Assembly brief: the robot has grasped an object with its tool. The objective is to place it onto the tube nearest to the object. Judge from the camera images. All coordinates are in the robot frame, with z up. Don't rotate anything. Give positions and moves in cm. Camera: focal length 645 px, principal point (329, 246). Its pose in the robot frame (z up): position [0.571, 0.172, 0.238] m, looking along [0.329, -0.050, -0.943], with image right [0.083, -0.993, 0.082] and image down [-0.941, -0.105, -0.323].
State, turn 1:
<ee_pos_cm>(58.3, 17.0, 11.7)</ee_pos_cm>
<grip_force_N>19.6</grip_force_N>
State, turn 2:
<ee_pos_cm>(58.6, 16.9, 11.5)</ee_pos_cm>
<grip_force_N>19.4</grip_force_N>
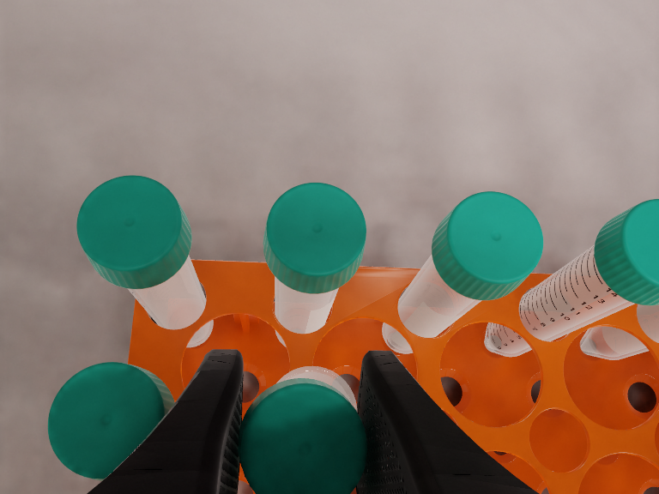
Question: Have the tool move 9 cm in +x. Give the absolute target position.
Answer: (67.6, 16.9, 11.5)

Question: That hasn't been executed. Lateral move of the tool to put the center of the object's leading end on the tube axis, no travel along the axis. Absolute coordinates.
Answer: (59.1, 16.7, 11.5)

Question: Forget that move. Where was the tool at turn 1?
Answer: (58.3, 17.0, 11.7)
